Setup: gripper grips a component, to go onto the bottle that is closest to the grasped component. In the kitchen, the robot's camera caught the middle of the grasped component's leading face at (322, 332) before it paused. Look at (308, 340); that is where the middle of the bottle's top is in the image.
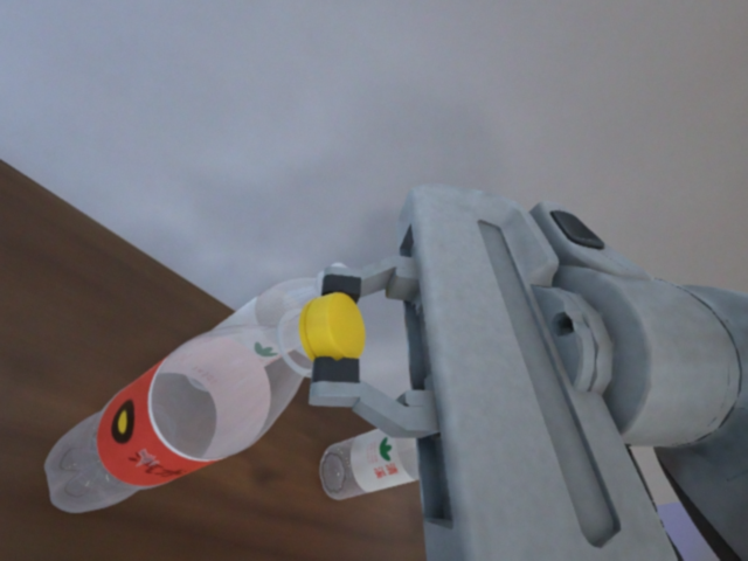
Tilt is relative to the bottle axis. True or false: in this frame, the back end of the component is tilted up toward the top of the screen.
False
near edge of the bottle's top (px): (285, 353)
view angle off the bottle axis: 51 degrees
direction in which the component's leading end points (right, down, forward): [-0.88, 0.29, 0.38]
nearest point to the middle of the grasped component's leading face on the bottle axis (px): (322, 332)
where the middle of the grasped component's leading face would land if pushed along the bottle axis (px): (308, 340)
